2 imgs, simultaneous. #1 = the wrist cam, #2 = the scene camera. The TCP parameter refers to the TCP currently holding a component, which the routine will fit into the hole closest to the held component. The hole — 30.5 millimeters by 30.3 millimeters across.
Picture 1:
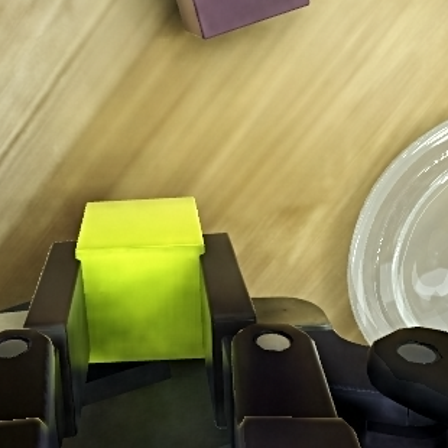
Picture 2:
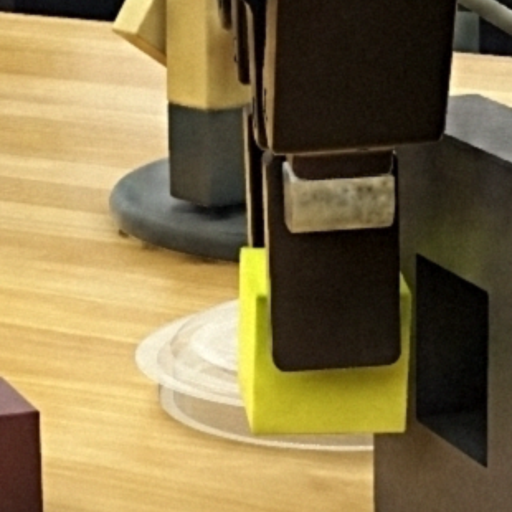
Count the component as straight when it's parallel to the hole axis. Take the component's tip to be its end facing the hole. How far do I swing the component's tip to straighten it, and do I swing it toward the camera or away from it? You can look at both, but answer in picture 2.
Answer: 12.7°, away from the camera
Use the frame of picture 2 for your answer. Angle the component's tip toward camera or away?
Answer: away
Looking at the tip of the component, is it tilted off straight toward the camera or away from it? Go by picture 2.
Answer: Toward
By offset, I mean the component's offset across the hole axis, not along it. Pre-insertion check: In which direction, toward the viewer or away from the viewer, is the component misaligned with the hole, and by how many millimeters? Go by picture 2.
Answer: Away from the viewer, 11.6 mm
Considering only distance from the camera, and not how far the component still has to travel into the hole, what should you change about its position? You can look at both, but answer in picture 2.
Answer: Move it closer to the camera
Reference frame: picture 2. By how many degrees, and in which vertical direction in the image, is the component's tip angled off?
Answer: 5.5° down
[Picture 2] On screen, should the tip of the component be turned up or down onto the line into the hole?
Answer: up
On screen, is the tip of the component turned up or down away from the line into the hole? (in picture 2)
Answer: down
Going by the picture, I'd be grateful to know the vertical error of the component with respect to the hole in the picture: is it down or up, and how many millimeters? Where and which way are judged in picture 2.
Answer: Up, 4.6 mm
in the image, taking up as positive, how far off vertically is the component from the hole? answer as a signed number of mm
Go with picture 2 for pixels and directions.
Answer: +4.6 mm
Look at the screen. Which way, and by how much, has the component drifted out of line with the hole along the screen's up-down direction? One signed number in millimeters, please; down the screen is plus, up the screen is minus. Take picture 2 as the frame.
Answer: -4.6 mm
